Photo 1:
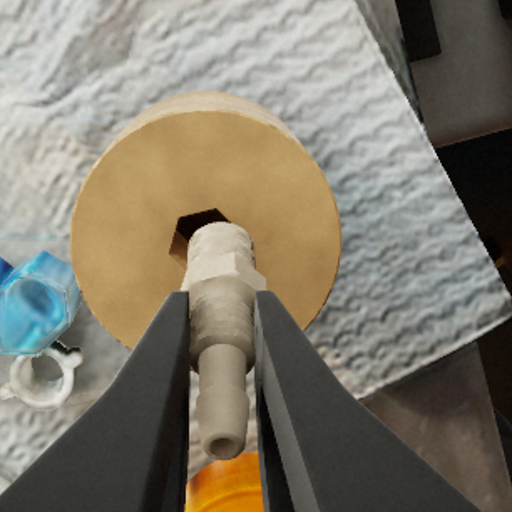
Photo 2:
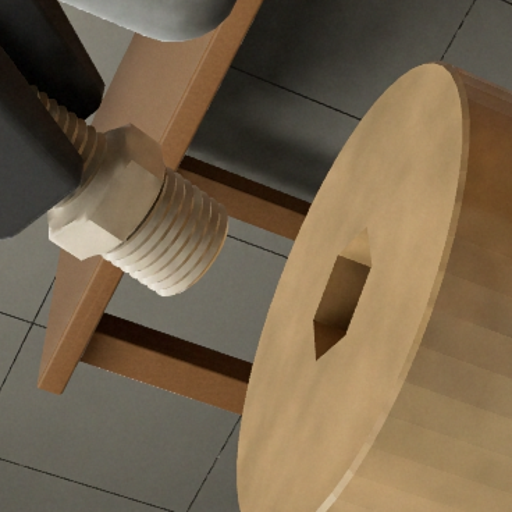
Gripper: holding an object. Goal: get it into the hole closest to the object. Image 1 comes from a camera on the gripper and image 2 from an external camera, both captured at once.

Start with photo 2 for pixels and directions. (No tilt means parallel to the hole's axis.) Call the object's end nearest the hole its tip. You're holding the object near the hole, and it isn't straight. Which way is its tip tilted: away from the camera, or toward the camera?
away

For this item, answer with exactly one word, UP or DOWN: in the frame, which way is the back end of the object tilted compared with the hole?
UP

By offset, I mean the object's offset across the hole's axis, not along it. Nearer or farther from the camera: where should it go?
nearer

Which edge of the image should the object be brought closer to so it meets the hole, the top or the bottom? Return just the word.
top
